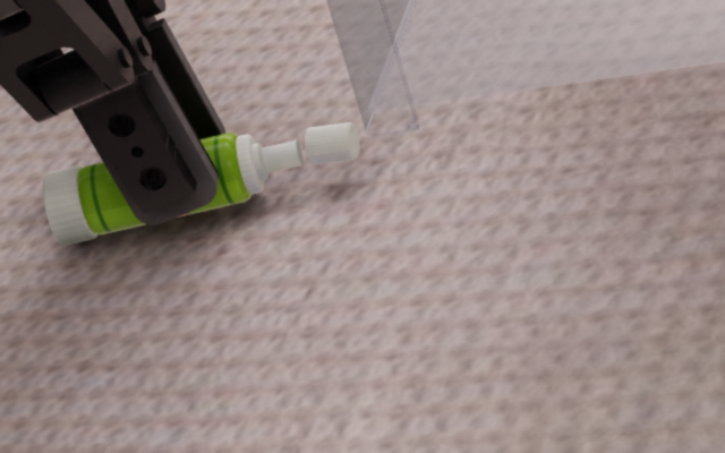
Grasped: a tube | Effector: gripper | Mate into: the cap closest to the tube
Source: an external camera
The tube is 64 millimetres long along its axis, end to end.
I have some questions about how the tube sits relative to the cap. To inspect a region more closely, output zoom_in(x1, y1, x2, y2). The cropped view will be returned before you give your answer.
zoom_in(200, 70, 360, 230)
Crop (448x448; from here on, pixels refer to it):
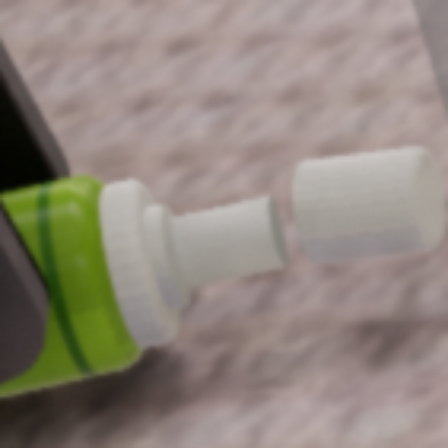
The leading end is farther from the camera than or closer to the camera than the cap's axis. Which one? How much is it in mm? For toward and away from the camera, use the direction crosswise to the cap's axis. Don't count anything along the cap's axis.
Closer, 2.2 mm
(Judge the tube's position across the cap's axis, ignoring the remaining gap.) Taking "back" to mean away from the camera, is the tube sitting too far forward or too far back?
too far forward
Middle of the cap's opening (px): [310, 212]
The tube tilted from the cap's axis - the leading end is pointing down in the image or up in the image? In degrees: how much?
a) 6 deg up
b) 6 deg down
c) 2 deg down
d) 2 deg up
a
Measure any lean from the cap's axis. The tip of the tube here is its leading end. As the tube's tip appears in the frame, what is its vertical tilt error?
Tip tilted up
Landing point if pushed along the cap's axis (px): [304, 228]
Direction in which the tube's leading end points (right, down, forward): [0.96, -0.22, -0.15]
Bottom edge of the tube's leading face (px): [286, 267]
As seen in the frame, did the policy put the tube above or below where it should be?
Below
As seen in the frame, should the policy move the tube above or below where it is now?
Above
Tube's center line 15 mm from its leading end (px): [115, 269]
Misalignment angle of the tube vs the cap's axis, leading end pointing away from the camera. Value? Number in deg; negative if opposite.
9
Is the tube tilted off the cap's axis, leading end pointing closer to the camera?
No
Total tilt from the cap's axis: 11 deg
